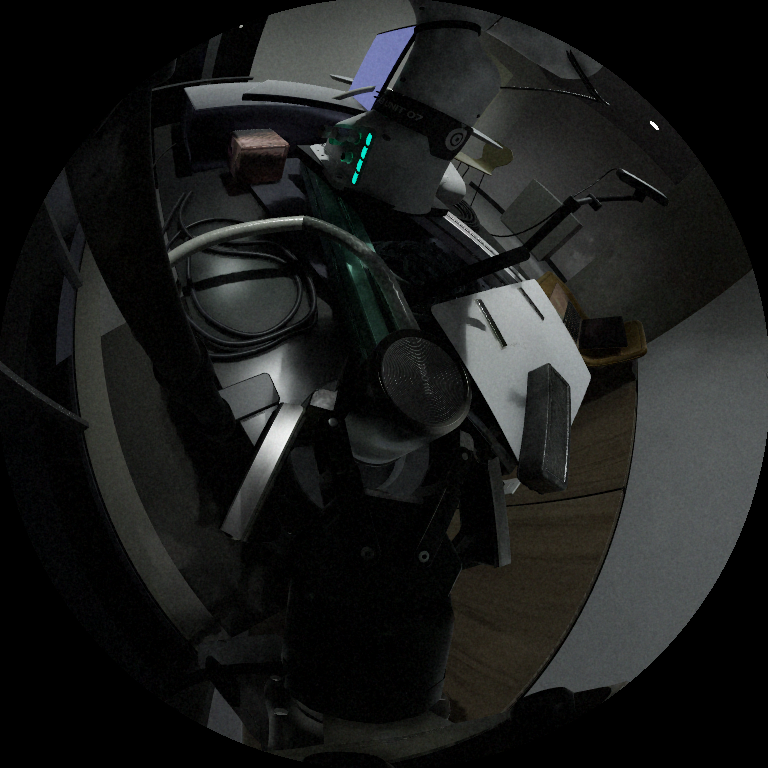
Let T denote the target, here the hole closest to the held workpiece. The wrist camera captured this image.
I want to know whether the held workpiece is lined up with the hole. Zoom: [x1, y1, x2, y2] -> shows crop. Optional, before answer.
[260, 290, 490, 520]
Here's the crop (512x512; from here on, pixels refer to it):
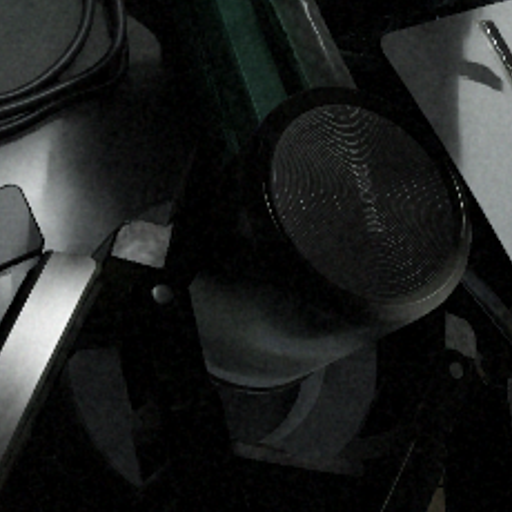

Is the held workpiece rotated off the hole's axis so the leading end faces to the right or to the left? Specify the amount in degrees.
0.3° left

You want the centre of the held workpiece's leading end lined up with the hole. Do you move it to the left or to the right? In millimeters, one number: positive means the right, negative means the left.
-1

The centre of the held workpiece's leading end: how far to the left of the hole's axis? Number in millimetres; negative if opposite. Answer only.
-1

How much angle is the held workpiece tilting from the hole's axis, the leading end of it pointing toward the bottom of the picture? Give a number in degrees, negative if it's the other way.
2.0

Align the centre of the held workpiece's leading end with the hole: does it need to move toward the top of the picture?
No
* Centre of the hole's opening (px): x=234, y=348
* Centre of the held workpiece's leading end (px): x=252, y=291
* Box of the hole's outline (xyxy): [132, 251, 325, 451]
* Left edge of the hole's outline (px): x=131, y=337
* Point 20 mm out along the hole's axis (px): x=256, y=336
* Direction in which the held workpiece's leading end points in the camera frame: [-0.40, 0.41, 0.82]
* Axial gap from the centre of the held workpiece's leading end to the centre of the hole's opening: 14 mm
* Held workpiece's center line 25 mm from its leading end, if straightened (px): x=284, y=267
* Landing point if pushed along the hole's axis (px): x=237, y=302
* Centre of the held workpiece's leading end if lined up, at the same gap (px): x=249, y=340
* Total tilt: 2.0°
